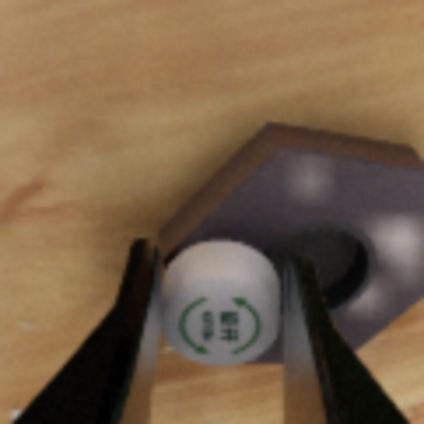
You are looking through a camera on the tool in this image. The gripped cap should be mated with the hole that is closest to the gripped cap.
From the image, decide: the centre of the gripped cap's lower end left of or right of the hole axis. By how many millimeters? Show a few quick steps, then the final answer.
Leading end at (220, 288), hole at (314, 275)
Gap along the axis ≈ 4.0 mm
Pushed straight in, it lands at (218, 278)
Its miss has a component of 92.8 px left
Scale that way ≈ 3.69 px/mm
Offset = 92.8 / 3.69 = 25.1 mm
=> left, 25.1 mm
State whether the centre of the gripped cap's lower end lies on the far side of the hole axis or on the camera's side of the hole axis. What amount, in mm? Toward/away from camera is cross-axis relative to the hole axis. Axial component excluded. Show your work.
Leading end at (220, 288), hole at (314, 275)
Gap along the axis ≈ 4.0 mm
Pushed straight in, it lands at (218, 278)
Its miss has a component of 27.1 px towards the camera
Scale that way ≈ 2.71 px/mm
Offset = 27.1 / 2.71 = 10.0 mm
=> camera's side, 10.0 mm
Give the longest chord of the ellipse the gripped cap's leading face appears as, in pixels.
116 px
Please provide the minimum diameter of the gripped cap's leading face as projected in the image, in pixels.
90 px
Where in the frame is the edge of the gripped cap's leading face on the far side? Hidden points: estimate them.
(236, 329)
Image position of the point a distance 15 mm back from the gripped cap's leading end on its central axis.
(220, 326)
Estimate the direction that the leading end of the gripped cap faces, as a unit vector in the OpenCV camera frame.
[0.02, -0.54, 0.84]
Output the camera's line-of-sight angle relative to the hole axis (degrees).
44 degrees
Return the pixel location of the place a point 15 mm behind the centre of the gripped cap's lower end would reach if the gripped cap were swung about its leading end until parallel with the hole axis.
(230, 328)
